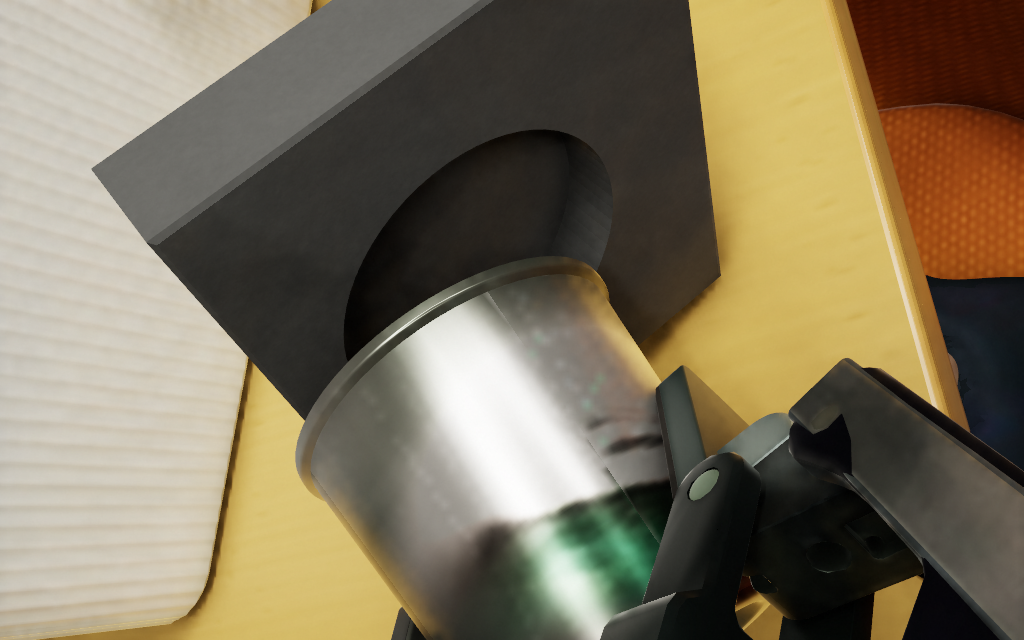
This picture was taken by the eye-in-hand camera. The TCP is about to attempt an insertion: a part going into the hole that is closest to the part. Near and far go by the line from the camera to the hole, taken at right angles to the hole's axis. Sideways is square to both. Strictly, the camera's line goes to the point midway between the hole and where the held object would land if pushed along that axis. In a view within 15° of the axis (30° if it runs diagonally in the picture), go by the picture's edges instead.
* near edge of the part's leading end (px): [383, 330]
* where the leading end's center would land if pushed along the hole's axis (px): [406, 330]
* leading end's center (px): [458, 385]
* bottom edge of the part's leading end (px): [320, 493]
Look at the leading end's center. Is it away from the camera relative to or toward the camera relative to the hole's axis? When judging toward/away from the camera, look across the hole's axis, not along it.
toward
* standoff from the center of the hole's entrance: 18.6 mm
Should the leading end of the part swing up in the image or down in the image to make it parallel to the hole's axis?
down
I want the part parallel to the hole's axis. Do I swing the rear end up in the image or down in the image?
up
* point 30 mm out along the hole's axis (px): [580, 364]
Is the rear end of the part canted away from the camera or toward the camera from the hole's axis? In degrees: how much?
away, 8 degrees
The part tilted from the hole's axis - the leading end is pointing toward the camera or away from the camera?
toward
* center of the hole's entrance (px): [488, 278]
